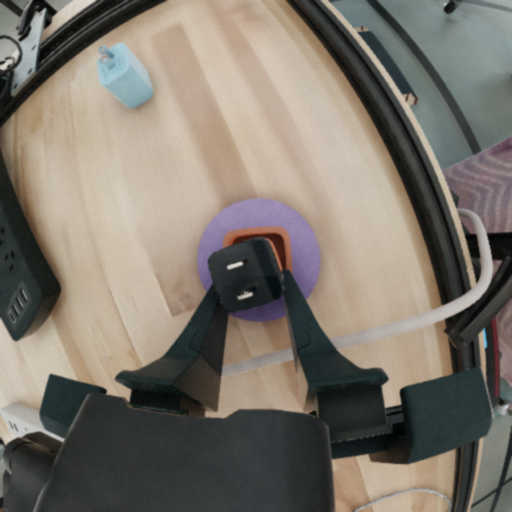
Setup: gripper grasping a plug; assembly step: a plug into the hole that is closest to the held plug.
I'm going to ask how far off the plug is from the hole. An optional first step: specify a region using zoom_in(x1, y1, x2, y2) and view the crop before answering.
zoom_in(180, 200, 300, 320)
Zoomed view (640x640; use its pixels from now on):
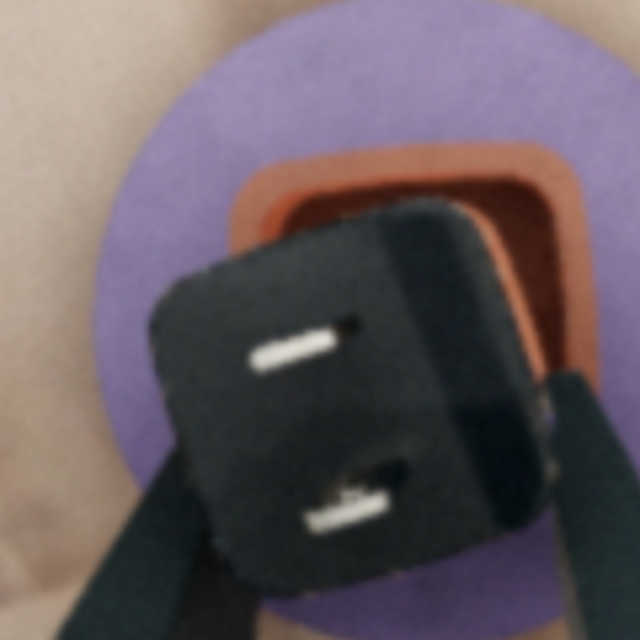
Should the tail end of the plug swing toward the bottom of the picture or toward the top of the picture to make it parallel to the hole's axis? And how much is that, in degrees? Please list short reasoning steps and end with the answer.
Leading end at [396, 362]
50 mm back along its center line: [327, 424]
If it were straight, that would be at [324, 412]
The difference has a component of 11.5 px toward the bottom of the picture
At about 13.05 px/mm, that's 11.5 / 13.05 = 0.9 mm
Its tail end leans asin(0.9 / 50) = 1° that way, so its leading end points toward the top of the picture
Final answer: up, 1°
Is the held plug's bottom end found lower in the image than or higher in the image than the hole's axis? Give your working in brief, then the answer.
Leading end at [396, 362], hole at [412, 324]
Gap along the axis ≈ 3.2 mm
Pushed straight in, it lands at [399, 359]
Its miss has a component of 35.2 px toward the bottom of the picture
Scale that way ≈ 8.79 px/mm
Offset = 35.2 / 8.79 = 4.0 mm
Final answer: lower
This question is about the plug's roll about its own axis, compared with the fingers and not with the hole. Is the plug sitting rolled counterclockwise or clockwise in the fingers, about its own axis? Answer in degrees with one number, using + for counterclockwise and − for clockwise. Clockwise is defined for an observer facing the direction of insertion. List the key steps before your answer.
Across its leading end, its midline runs from [354, 232] to [438, 490]
Square in the fingers, that would run from [385, 225] to [407, 496]
So it's rolled about 13° counterclockwise
Final answer: +13
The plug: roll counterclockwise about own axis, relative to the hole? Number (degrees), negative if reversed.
+14
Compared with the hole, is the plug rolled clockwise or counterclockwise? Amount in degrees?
counterclockwise, 14°
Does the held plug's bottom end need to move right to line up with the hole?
yes
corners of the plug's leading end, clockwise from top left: [224, 275], [487, 187], [571, 449], [308, 529]
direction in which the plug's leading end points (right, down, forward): [0.10, -0.05, 0.99]
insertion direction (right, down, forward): [0.10, -0.03, 0.99]
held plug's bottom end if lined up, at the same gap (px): [410, 326]
